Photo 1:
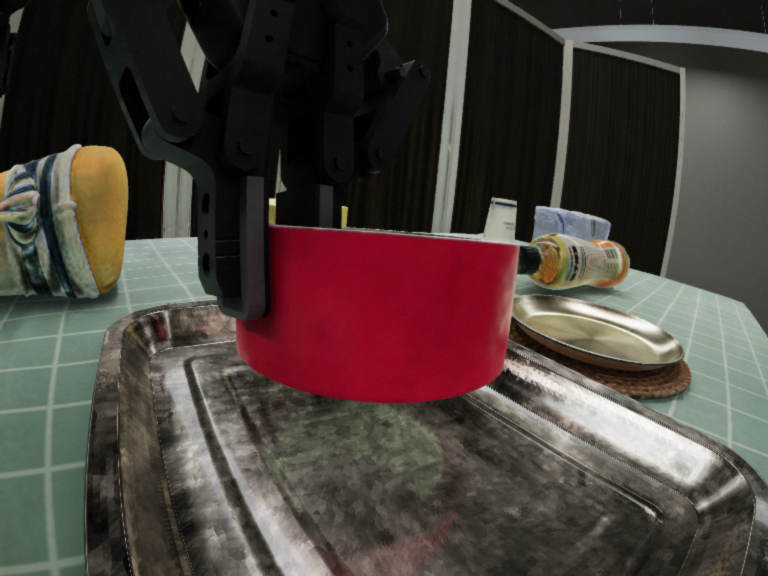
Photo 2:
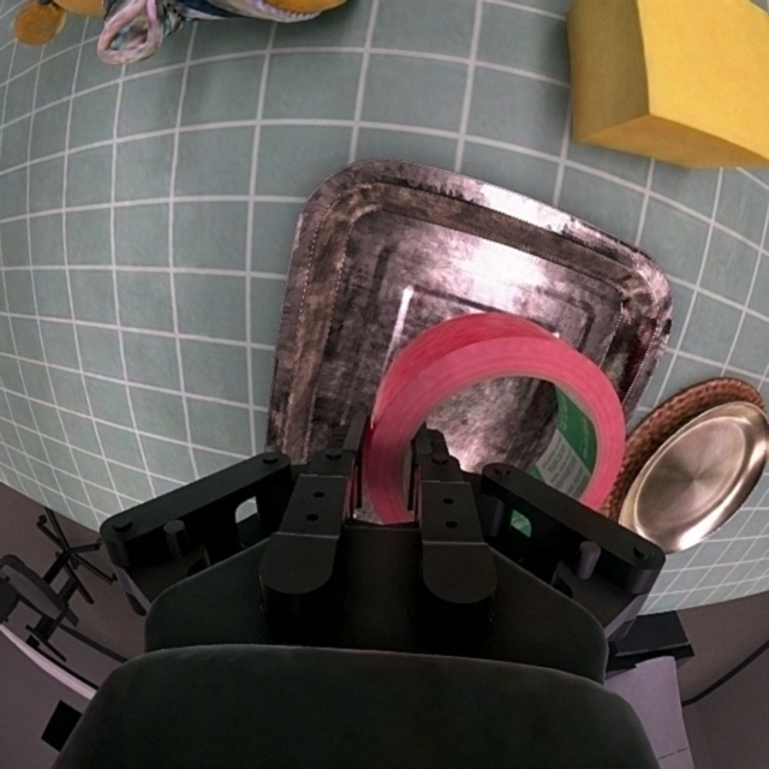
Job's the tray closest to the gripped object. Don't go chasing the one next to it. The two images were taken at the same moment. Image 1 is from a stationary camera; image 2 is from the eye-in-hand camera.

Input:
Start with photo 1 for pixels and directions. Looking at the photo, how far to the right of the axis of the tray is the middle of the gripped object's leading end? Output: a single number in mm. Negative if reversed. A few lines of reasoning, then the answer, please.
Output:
Leading end at [370, 343], tray at [386, 409]
Gap along the axis ≈ 10.9 mm
Pushed straight in, it lands at [367, 368]
Its miss has a component of 22.8 px to the left
Scale that way ≈ 2.77 px/mm
Offset = 22.8 / 2.77 = 8.2 mm
Final answer: -8.2

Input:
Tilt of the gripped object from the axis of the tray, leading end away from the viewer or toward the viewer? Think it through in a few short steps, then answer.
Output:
If it were straight, the gripped object would be seen about 67° from end-on
It's seen about 72° from end-on
Its rear end leans 72 - 67 = 5° away from the viewer, so its leading end points toward the viewer
Final answer: Toward

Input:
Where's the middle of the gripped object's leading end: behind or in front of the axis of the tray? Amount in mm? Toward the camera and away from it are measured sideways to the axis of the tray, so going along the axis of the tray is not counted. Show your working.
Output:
Photo 1: leading end at [370, 343], tray at [386, 409]
Photo 2: leading end at [483, 422], tray at [442, 450]
Let g be the gap along the axis, d the offset away from photo 1's camera, and s the offset to the right in photo 1
s ≈ -8.2 mm
In photo 1 it looks 24.5 mm out along the axis: 0.84 g + 0.55 d + 0.02 s = 24.5
In photo 2 it looks 19.7 mm across the axis (right is positive): 0.85 d + 0.53 s = 19.7
Solving: g = 10.8 mm, d = 28.3 mm
Final answer: Behind, 28.3 mm

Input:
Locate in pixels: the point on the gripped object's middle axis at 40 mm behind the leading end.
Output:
[377, 239]

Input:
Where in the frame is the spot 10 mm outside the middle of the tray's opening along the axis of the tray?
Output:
[389, 383]

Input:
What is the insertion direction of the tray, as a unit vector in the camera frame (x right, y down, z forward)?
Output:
[-0.11, 0.96, 0.26]

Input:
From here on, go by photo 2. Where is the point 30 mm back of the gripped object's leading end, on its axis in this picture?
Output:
[497, 455]

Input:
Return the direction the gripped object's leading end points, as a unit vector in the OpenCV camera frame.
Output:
[0.04, -0.35, 0.93]

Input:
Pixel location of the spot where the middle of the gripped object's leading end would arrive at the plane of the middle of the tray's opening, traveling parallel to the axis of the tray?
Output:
[480, 410]
